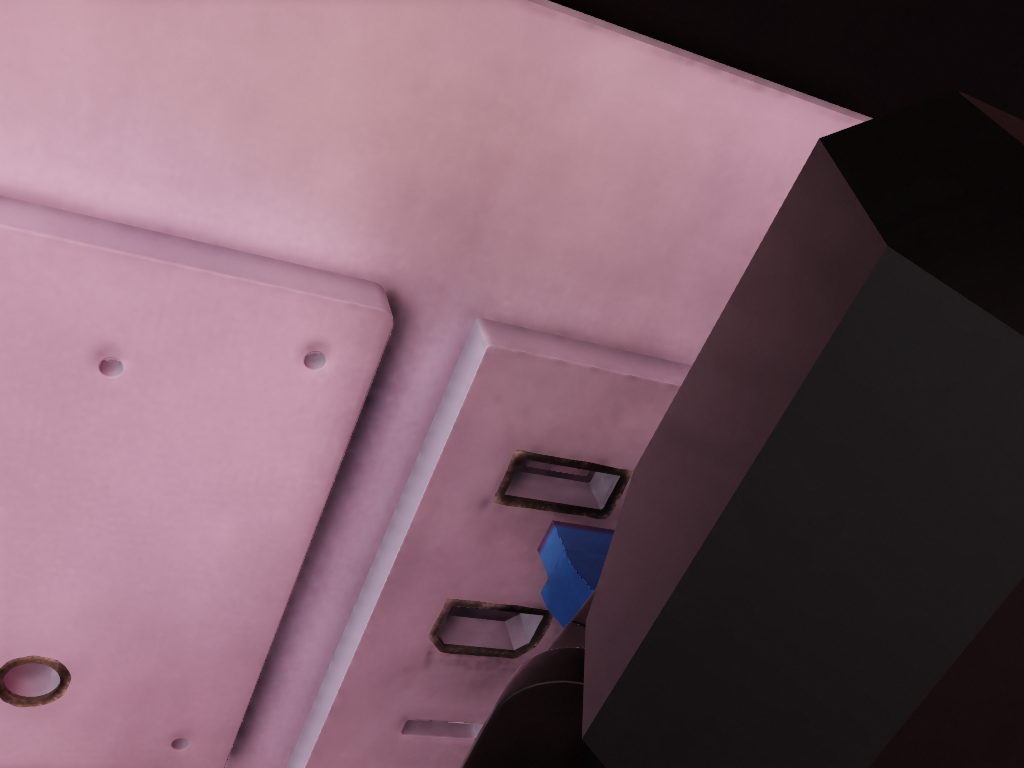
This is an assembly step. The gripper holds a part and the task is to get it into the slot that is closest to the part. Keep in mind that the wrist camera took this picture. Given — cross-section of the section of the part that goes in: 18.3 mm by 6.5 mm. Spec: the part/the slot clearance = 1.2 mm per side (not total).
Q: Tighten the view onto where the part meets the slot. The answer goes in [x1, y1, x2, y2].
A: [490, 380, 710, 600]
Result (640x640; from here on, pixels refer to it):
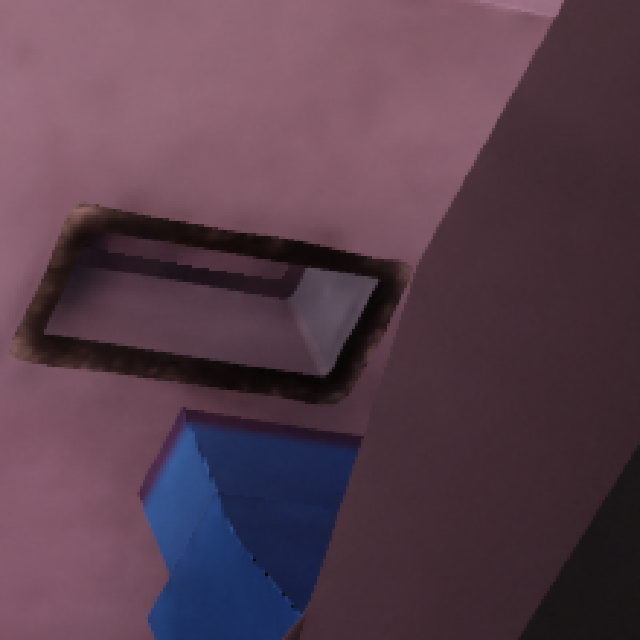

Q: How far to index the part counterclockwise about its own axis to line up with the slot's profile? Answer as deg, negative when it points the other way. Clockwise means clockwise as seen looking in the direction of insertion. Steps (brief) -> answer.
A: Across its leading end, its midline runs from [159, 451] to [433, 492]
Matched to the slot, that would run from [158, 452] to [434, 491]
So it's rolled about 1° clockwise
Answer: 1
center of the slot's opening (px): [214, 309]
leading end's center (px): [299, 472]
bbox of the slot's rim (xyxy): [38, 227, 387, 385]
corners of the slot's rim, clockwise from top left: [91, 227], [387, 278], [330, 385], [38, 340]
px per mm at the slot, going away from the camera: 11.8
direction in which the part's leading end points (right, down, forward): [-0.25, -0.56, 0.79]
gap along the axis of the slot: 17.4 mm
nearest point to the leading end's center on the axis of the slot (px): [300, 498]
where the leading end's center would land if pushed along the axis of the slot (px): [213, 284]
